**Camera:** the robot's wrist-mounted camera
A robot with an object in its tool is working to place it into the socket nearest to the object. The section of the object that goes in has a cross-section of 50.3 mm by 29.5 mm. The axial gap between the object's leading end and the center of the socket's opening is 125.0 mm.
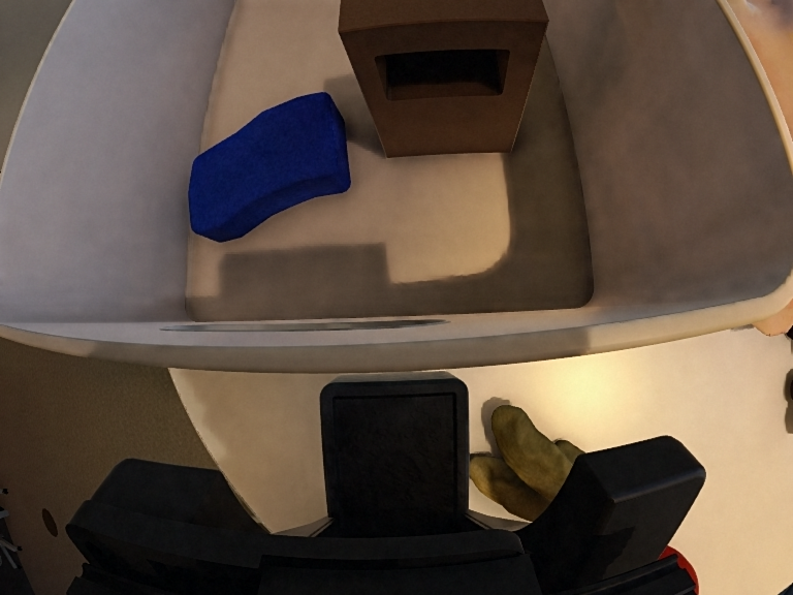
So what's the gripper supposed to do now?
Roll the object 9° counterclockwise, as seen from its tail end. Shift the object 24 mm right. Then guide it straight in.
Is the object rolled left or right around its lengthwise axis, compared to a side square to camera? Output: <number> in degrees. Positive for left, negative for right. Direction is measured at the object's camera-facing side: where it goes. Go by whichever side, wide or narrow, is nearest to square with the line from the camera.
0
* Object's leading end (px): (393, 376)
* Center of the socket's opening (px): (443, 75)
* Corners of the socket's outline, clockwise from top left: (373, 56), (510, 48), (502, 95), (387, 101)
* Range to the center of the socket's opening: 17.7 cm
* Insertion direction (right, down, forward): [-0.02, -0.99, 0.10]
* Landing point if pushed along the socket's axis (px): (388, 79)
